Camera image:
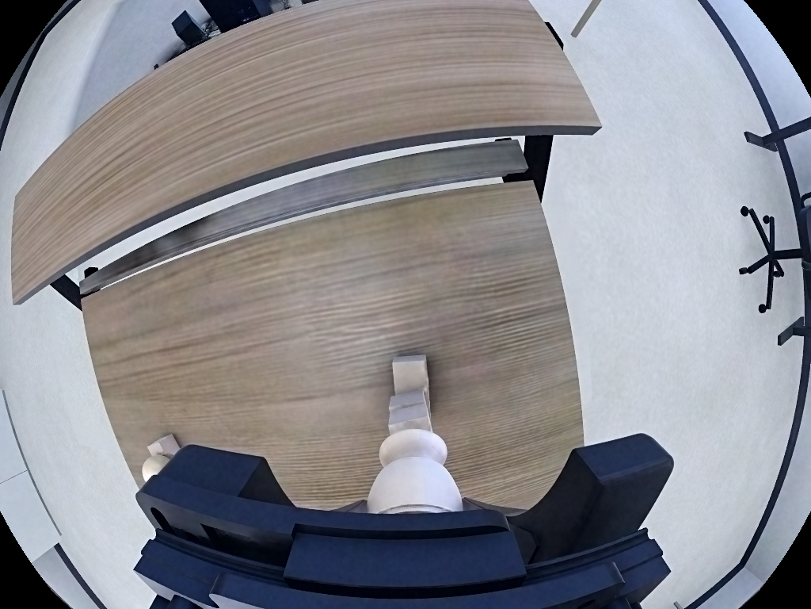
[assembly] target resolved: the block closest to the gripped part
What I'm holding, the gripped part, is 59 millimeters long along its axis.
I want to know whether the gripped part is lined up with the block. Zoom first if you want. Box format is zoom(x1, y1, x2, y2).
zoom(350, 350, 550, 550)
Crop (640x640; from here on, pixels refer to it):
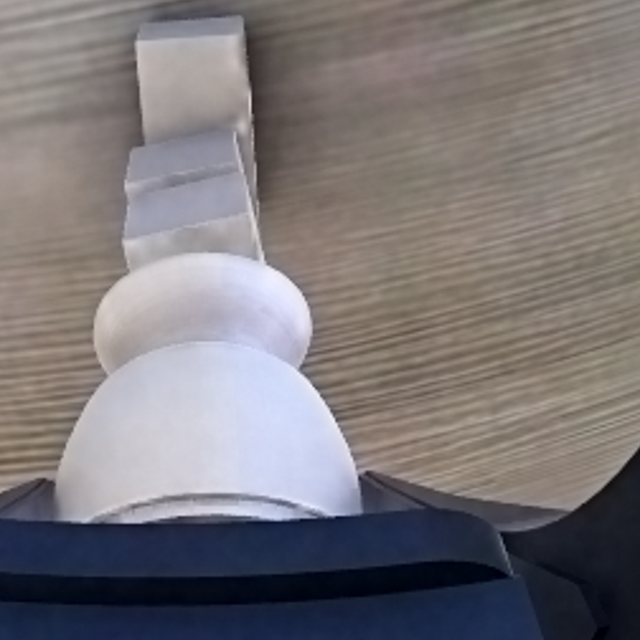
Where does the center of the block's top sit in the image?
(200, 286)
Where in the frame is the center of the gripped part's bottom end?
(202, 330)
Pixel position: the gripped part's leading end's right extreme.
(311, 324)
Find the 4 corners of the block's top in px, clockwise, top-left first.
(119, 243), (249, 213), (278, 326), (153, 353)
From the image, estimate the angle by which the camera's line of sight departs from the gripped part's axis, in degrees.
44
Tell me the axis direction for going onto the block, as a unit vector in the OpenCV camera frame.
[0.00, -0.03, 1.00]
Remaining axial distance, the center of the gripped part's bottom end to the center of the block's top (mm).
34 mm
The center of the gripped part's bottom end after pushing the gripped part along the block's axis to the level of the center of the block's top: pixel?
(198, 257)
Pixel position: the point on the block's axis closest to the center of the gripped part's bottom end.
(203, 363)
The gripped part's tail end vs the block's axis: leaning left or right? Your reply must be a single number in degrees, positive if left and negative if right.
1
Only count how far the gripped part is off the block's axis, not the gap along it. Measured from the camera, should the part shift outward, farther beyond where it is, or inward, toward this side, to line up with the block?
Outward
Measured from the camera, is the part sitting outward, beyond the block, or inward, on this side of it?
Inward
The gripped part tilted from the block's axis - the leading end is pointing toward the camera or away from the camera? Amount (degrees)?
15° toward
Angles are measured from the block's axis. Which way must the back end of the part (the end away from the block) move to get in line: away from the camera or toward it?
Toward it
